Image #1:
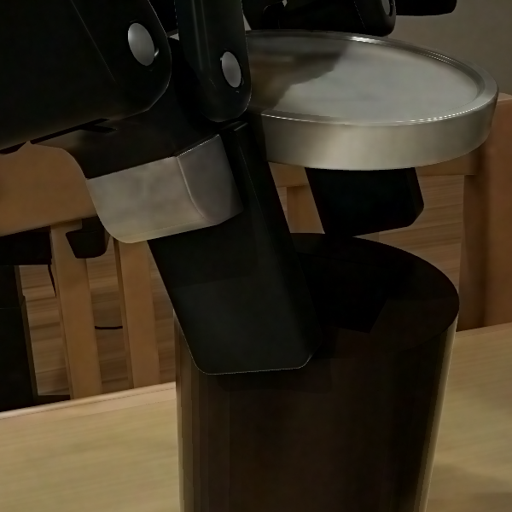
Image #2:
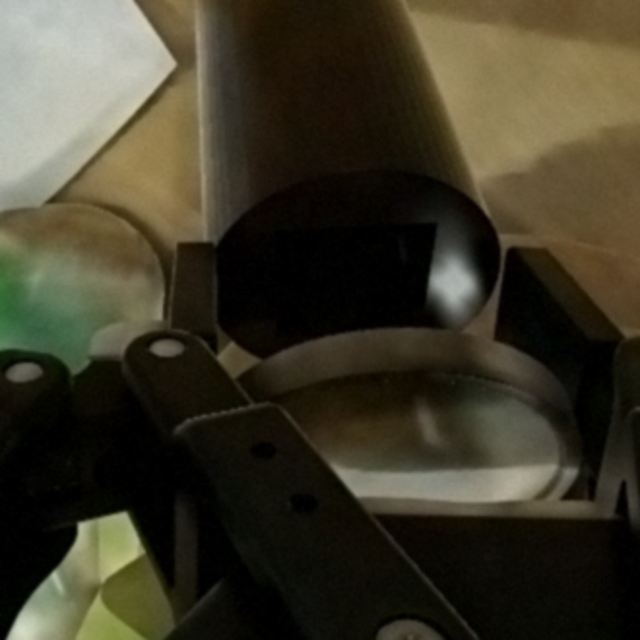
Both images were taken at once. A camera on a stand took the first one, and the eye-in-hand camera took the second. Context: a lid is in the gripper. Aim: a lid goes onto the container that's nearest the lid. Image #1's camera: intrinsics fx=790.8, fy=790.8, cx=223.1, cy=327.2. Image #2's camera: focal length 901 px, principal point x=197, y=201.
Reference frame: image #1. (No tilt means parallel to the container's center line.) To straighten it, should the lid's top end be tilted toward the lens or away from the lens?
Away from the lens, 4 degrees.
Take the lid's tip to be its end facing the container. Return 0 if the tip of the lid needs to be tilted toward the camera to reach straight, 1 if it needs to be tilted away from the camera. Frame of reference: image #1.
0
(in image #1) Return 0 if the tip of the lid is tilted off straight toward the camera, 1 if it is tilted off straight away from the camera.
1
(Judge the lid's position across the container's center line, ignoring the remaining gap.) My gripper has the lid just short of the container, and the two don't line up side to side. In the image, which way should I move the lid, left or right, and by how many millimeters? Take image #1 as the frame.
Right, 0.8 mm
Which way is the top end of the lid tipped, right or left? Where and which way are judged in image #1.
It's tipped right.
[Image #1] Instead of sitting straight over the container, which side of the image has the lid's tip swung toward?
Left
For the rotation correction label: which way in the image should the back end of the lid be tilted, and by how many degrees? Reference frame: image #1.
Left, 3°
